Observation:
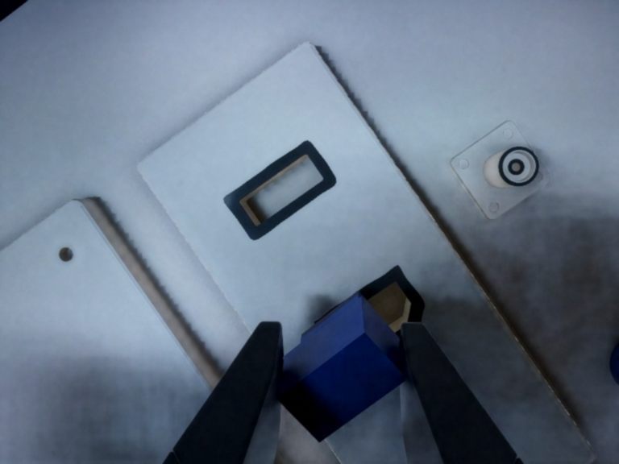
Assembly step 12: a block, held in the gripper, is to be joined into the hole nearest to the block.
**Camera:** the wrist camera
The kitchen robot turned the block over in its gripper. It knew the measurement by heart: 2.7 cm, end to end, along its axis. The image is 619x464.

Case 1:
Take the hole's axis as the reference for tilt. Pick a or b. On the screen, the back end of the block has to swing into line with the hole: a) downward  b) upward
b
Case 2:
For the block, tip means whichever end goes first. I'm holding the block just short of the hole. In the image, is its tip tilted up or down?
Up
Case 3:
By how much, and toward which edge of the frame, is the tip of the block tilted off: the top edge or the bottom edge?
14° toward the top edge
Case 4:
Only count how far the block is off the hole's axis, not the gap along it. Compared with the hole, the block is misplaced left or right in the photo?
Left
